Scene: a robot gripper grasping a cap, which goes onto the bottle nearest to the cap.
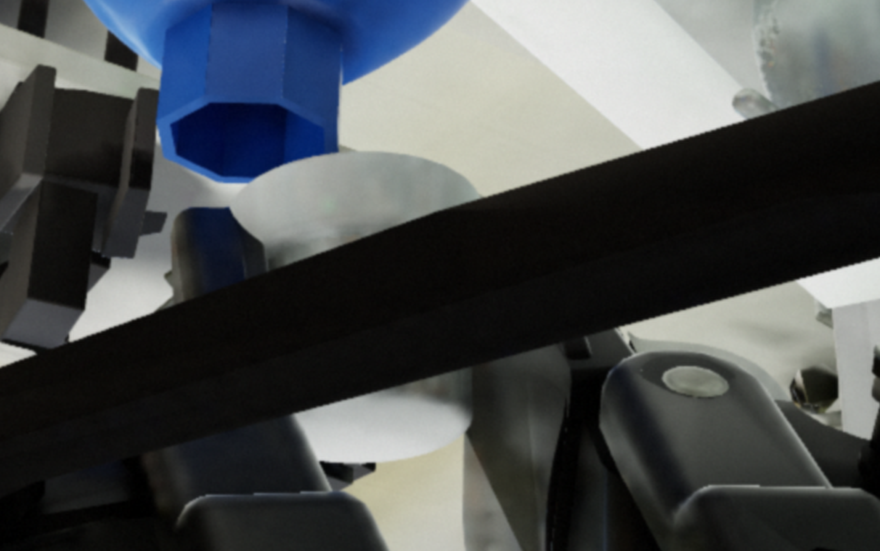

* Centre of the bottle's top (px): (248, 142)
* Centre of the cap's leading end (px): (353, 209)
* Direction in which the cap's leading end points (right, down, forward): [-0.01, -0.88, 0.47]

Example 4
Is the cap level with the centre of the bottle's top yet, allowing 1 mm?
No
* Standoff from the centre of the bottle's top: 8.7 mm
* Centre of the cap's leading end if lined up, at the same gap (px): (242, 216)
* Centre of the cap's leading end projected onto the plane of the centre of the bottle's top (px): (356, 133)
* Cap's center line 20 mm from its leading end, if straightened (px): (345, 396)

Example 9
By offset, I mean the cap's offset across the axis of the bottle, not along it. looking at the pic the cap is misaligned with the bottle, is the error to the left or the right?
to the right

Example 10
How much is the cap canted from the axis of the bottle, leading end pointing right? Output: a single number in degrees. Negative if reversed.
-6.5

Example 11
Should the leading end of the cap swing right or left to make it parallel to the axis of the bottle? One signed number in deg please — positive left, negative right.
-6.5

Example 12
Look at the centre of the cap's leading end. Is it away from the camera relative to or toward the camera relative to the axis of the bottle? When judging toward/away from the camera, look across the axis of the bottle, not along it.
Toward

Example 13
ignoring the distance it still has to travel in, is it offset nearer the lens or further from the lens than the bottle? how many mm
nearer the lens, 3.1 mm
